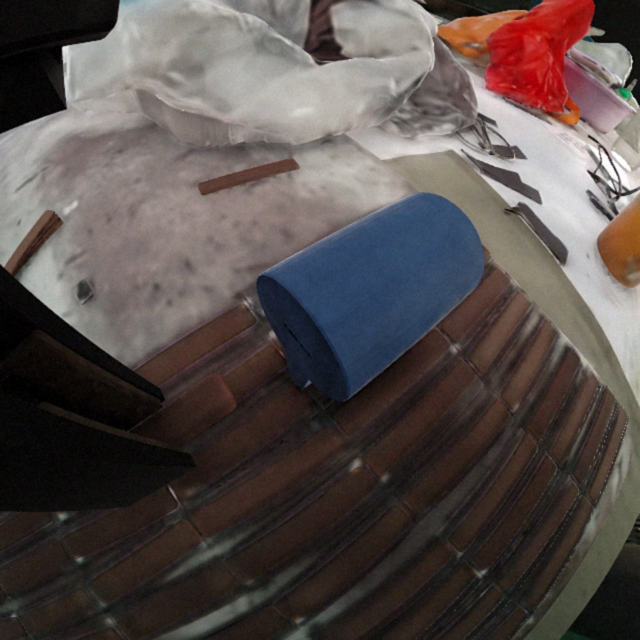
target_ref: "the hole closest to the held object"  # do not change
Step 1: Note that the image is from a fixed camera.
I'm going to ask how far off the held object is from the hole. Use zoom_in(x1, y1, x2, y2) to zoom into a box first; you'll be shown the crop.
zoom_in(110, 270, 350, 510)
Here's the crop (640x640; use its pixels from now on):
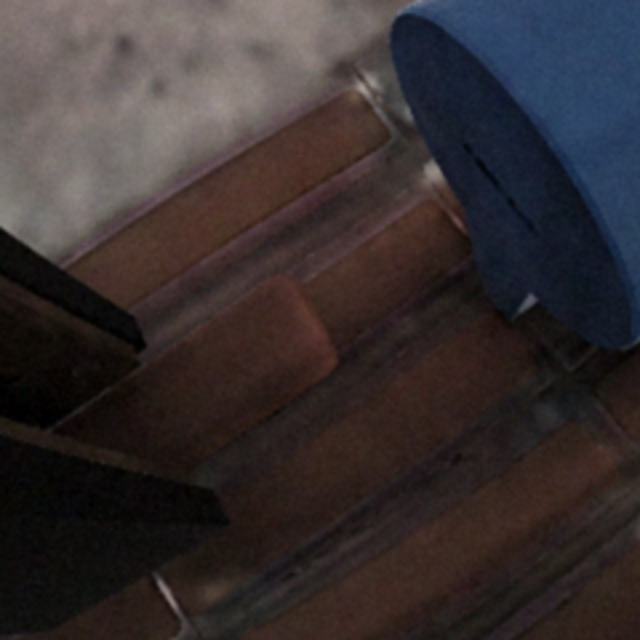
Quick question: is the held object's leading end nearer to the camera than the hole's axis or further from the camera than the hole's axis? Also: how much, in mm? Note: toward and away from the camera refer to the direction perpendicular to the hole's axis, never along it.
2 mm nearer
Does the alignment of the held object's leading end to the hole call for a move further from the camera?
yes
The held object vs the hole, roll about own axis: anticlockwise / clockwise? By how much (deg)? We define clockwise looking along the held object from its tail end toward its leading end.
12° anticlockwise
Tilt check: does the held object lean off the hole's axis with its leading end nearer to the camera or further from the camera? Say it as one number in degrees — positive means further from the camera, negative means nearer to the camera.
-9
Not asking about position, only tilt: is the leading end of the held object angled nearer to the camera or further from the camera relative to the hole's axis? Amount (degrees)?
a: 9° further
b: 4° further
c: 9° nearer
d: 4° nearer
c
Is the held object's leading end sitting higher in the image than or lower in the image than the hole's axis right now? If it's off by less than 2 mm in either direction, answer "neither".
neither
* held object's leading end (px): (314, 311)
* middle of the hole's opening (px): (500, 189)
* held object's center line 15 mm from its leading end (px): (193, 391)
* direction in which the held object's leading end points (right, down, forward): [0.82, -0.55, 0.19]
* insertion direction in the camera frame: [0.78, -0.52, 0.34]
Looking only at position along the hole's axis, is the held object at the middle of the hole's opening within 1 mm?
no
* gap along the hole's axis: 23 mm
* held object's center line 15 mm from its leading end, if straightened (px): (189, 395)
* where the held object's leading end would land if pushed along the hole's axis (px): (502, 183)
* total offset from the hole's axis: 2 mm
